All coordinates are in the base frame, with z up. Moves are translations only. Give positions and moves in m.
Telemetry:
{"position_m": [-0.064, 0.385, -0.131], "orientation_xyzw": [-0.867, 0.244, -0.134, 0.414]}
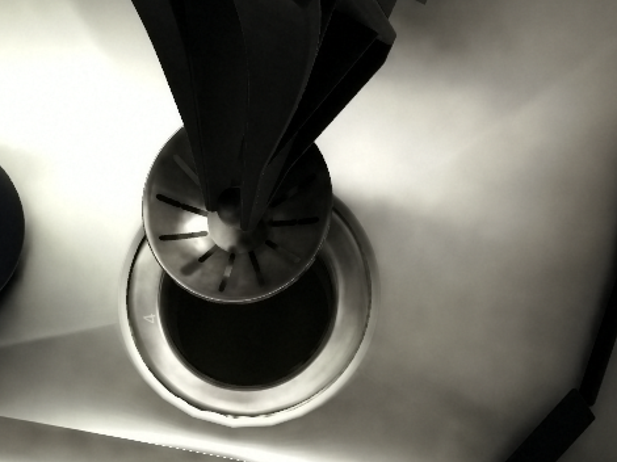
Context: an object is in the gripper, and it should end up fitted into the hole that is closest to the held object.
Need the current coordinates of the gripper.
[-0.064, 0.385, -0.131]
